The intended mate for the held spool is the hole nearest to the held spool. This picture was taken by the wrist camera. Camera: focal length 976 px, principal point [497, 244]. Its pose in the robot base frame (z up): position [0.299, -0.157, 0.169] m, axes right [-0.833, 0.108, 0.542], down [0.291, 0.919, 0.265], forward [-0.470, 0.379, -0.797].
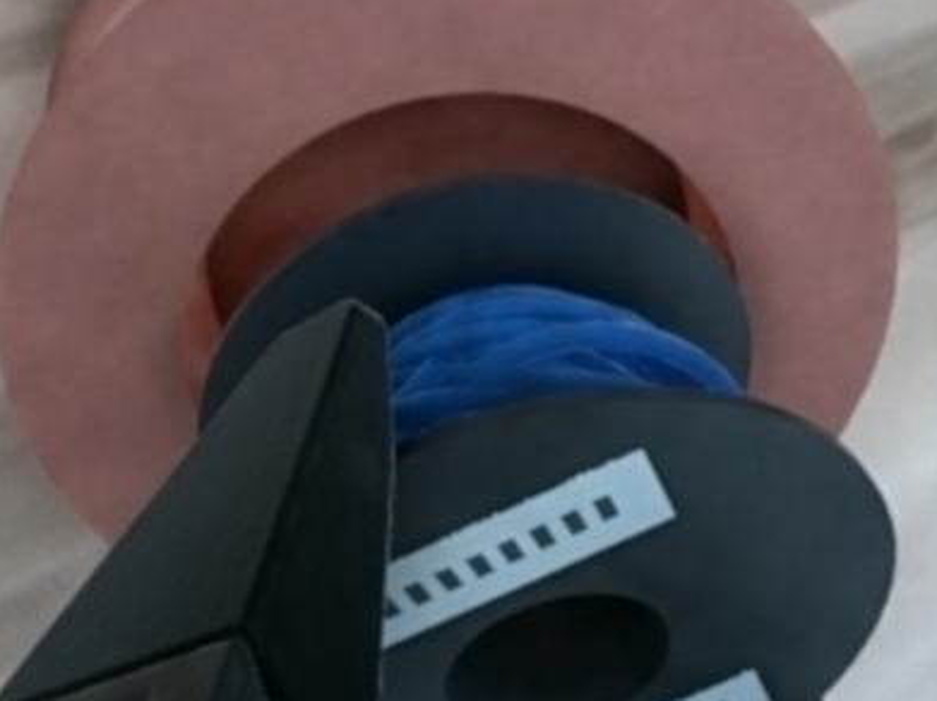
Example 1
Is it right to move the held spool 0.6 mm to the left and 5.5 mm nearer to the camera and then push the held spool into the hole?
Not yet. Swing the held spool's tail end 4 degrees to the left and 6 degrees nearer to the camera, pivoting on its leading end. Then make that move, and push it straight in.
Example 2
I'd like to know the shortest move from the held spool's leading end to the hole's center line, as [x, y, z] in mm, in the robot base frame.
[1.1, -5.4, 0.3]
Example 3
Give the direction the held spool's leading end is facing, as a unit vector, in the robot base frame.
[-0.37, -0.23, -0.90]
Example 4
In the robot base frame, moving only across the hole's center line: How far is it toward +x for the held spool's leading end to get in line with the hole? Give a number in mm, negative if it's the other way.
+1.1
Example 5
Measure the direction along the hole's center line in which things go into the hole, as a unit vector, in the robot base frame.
[-0.44, -0.13, -0.89]
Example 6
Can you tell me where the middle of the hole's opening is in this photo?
[471, 355]
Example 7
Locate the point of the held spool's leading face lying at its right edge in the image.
[747, 348]
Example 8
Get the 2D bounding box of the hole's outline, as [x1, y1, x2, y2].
[183, 93, 739, 555]
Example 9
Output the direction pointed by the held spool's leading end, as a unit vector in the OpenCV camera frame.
[-0.21, -0.55, 0.81]
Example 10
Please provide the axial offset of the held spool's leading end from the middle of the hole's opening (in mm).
5.3 mm
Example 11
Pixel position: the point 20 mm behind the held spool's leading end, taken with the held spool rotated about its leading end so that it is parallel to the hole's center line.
[508, 525]
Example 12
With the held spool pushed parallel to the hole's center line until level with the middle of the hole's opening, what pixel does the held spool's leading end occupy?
[481, 387]
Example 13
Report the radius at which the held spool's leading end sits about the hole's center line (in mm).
5.5 mm
